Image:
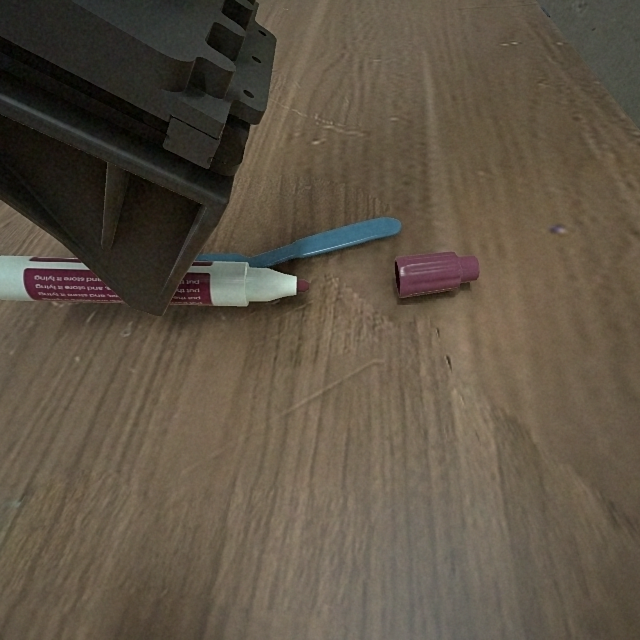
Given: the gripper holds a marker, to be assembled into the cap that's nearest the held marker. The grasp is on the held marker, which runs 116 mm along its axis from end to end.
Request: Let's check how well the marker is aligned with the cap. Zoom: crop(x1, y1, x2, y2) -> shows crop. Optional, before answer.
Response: crop(210, 170, 440, 400)
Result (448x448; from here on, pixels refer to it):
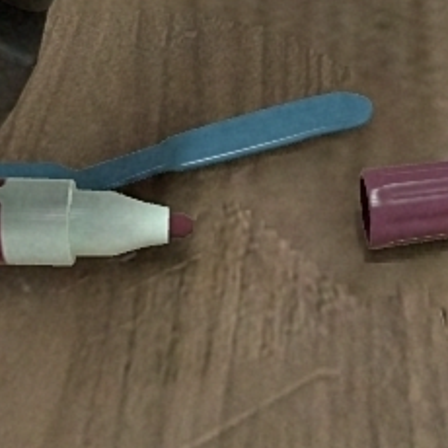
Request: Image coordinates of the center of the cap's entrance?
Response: (365, 209)
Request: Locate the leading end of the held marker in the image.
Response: (192, 225)
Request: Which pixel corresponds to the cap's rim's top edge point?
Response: (361, 175)
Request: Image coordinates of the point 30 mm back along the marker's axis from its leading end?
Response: (43, 222)
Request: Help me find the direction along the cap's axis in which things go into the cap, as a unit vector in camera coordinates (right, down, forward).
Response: [0.99, -0.12, -0.09]
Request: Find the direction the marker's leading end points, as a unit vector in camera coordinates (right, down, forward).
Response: [1.00, 0.02, 0.07]
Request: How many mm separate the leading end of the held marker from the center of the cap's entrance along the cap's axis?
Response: 36 mm
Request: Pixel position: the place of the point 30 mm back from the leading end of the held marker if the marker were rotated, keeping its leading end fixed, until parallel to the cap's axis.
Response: (50, 244)
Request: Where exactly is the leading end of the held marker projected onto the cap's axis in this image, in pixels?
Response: (197, 231)
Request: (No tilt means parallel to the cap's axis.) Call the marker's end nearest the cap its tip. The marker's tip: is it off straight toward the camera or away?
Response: Away, by 9°.
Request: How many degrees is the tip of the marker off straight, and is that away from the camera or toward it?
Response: 9°, away from the camera
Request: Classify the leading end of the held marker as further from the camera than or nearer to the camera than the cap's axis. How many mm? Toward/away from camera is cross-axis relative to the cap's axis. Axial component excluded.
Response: Can't tell exactly from this view: probably between 12 mm nearer and 4 mm further. A closer look or another angle would help.
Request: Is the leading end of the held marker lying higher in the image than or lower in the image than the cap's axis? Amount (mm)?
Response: higher, 1 mm
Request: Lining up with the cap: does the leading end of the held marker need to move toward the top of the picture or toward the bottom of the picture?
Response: down
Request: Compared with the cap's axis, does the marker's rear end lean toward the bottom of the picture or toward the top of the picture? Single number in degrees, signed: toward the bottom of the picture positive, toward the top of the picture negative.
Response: -9
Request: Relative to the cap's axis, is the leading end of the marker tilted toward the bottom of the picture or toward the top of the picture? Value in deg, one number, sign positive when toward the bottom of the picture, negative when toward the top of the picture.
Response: +9
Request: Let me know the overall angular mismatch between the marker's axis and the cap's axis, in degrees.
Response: 12°
